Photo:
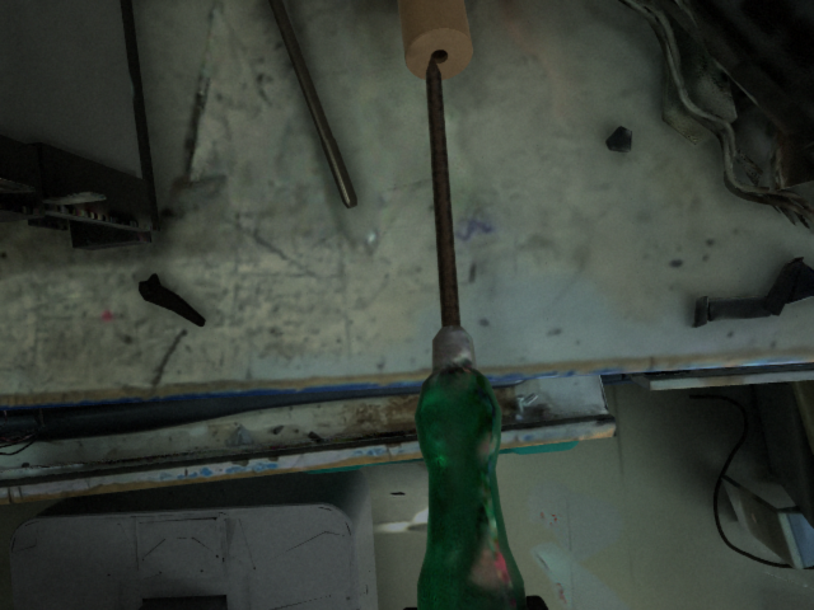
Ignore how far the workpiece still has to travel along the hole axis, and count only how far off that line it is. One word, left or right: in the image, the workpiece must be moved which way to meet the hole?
right
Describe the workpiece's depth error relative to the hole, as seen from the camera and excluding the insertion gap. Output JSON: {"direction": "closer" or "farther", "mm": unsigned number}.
{"direction": "closer", "mm": 4.7}
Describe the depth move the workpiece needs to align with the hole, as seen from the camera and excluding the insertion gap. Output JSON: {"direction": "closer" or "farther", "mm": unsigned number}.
{"direction": "farther", "mm": 4.7}
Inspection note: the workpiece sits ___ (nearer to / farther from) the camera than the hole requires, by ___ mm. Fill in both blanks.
Nearer to, 4.7 mm
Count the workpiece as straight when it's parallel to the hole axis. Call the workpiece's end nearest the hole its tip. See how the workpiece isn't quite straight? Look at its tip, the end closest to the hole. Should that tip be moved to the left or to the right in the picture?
Left
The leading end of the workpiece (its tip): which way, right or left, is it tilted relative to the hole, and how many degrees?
Right, 3°
